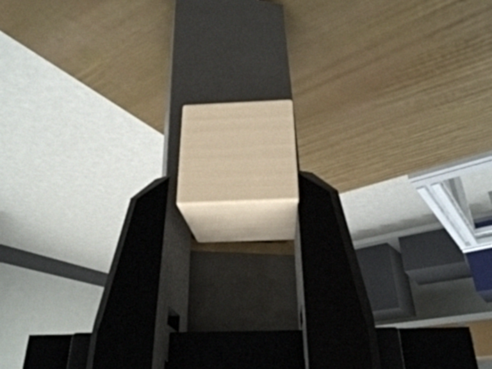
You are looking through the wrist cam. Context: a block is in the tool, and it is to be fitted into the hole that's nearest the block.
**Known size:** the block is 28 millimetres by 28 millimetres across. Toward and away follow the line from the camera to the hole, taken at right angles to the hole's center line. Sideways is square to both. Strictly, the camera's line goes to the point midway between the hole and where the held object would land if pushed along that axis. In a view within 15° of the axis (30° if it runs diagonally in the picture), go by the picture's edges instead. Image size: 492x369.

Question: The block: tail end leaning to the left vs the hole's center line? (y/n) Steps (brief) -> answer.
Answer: Leading end at (246,196)
20 mm back along its center line: (239,164)
If it were straight, that would be at (263,163)
The difference has a component of 20.3 px to the left
At about 3.89 px/mm, that's 20.3 / 3.89 = 5.2 mm
Its tail end leans asin(5.2 / 20) = 15° that way, so its leading end points to the right
Answer: yes

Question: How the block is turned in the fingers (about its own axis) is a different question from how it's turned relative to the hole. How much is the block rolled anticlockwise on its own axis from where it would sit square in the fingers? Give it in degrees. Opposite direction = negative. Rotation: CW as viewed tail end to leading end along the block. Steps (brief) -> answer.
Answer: Across its leading end, its midline runs from (199,198) to (293,194)
Square in the fingers, that would run from (199,198) to (293,194)
So it's rolled about 0°
Answer: 0

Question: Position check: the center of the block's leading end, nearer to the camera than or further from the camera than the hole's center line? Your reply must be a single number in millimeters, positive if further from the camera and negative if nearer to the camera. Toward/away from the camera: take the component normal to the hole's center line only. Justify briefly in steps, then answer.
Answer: Leading end at (246,196), hole at (239,196)
Gap along the axis ≈ 18.3 mm
Pushed straight in, it lands at (233,219)
Its miss has a component of 23.1 px nearer to the camera
Scale that way ≈ 2.64 px/mm
Offset = 23.1 / 2.64 = 8.8 mm
Answer: -8.8

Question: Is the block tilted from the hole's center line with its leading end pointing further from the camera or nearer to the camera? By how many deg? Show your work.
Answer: Leading end at (246,196)
20 mm back along its center line: (239,164)
If it were straight, that would be at (263,163)
The difference has a component of 10.4 px nearer to the camera
At about 3.27 px/mm, that's 10.4 / 3.27 = 3.2 mm
Its tail end leans asin(3.2 / 20) = 9° that way, so its leading end points further from the camera
Answer: 9 degrees further

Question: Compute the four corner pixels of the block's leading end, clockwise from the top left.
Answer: (201,157), (291,153), (296,240), (197,243)

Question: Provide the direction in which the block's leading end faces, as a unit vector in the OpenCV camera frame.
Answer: [0.08, 0.43, 0.90]

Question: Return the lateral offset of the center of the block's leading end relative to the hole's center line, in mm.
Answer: 8.9
